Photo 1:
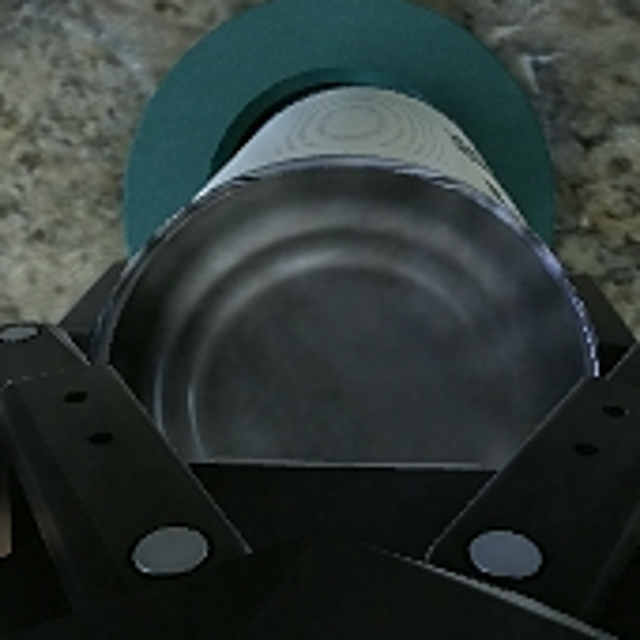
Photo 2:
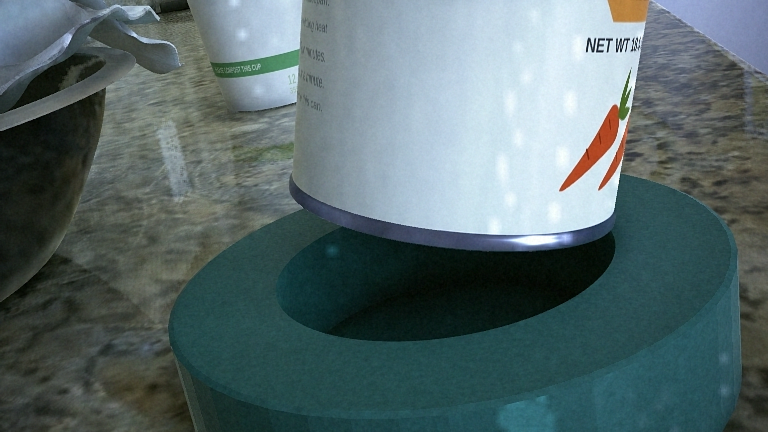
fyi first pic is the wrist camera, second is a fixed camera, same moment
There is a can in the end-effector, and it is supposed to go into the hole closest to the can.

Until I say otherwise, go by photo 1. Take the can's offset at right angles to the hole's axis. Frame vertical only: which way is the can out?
Toward the bottom

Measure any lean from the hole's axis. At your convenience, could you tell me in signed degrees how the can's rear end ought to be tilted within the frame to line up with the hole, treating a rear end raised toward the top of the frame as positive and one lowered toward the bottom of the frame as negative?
+15°

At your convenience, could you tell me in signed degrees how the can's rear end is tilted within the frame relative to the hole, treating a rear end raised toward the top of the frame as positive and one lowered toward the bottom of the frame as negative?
-15°

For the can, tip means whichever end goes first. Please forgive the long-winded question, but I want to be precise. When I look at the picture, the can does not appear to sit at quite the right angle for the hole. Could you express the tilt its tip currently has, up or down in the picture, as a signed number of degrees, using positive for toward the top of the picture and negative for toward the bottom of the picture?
+15°

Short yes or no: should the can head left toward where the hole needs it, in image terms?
Yes

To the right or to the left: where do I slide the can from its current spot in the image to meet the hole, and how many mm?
To the left, 6.3 mm

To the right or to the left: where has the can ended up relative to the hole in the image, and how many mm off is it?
To the right, 6.3 mm
